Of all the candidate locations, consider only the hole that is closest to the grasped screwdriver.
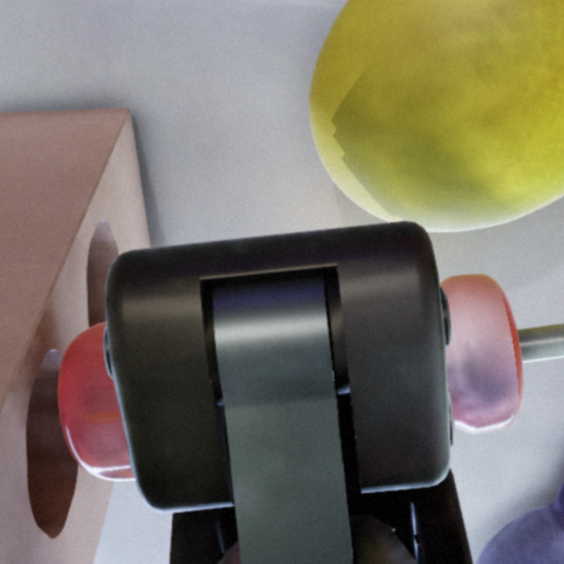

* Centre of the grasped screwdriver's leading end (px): (66, 407)
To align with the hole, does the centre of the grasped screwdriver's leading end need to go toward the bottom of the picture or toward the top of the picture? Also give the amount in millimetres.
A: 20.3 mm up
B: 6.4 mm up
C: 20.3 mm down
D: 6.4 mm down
D
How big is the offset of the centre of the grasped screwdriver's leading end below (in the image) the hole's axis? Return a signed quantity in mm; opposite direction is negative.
-6.4
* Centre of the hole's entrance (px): (54, 442)
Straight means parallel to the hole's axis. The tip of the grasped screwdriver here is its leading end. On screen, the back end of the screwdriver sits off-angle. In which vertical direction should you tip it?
Down
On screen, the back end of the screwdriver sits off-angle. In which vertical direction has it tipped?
Up
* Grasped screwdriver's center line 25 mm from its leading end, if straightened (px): (202, 403)
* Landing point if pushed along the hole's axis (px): (52, 407)
